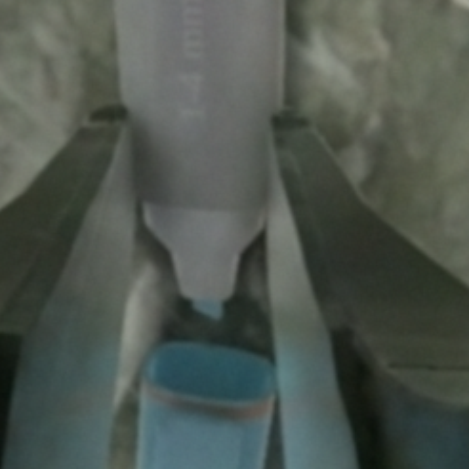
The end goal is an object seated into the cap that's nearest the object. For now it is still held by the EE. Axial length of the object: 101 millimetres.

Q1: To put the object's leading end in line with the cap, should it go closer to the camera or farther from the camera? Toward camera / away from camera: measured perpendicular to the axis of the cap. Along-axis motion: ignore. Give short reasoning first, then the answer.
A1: Leading end at [212, 315], cap at [210, 373]
Gap along the axis ≈ 11.2 mm
Pushed straight in, it lands at [207, 364]
Its miss has a component of 8.7 px farther from the camera
Scale that way ≈ 3.75 px/mm
Offset = 8.7 / 3.75 = 2.3 mm
Final answer: closer
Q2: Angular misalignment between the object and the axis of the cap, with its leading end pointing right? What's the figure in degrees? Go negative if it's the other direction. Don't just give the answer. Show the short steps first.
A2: Leading end at [212, 315]
50 mm back along its center line: [207, 54]
If it were straight, that would be at [239, 42]
The difference has a component of 30.2 px left
At about 6.98 px/mm, that's 30.2 / 6.98 = 4.3 mm
Its rear end leans asin(4.3 / 50) = 5° that way, so its leading end points right
Final answer: 5
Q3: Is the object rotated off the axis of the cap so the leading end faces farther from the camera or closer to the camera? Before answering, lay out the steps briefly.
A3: If it were straight, the object would be seen about 52° from end-on
It's seen about 47° from end-on
Its rear end leans 52 - 47 = 5° closer to the camera, so its leading end points farther from the camera
Final answer: farther
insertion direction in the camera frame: [-0.06, 0.92, 0.39]
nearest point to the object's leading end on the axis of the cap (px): [215, 324]
